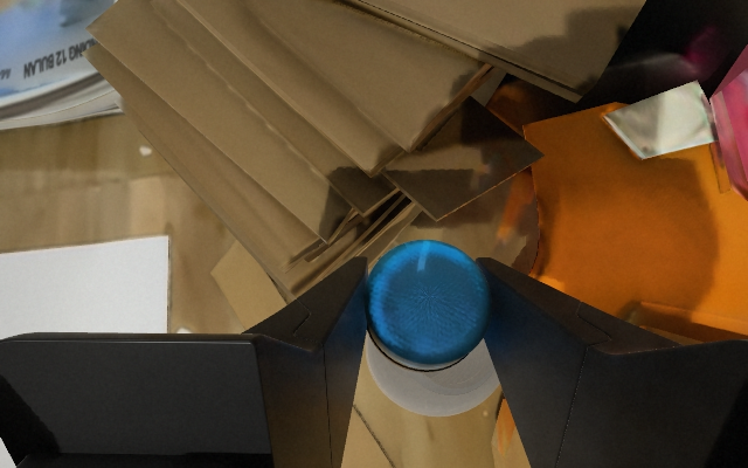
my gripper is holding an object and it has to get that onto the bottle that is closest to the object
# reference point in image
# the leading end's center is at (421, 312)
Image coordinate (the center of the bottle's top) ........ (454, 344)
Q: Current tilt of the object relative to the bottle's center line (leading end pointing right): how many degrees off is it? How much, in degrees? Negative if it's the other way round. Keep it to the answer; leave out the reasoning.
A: -1

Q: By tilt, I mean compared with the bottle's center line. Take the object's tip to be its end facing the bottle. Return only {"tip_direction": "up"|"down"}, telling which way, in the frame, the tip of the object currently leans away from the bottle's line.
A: {"tip_direction": "down"}

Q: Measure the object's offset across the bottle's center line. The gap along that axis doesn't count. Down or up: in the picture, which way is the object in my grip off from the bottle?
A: up

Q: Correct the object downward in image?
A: Yes

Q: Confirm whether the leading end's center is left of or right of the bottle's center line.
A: left

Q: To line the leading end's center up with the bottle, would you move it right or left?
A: right

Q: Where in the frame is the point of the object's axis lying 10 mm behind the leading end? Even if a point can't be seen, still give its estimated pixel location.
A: (426, 302)

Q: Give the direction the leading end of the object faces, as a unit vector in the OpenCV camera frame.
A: [0.00, 0.42, 0.91]

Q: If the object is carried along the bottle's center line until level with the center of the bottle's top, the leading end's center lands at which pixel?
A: (417, 313)

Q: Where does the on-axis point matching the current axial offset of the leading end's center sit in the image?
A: (464, 347)

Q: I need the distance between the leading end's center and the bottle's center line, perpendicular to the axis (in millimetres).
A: 15
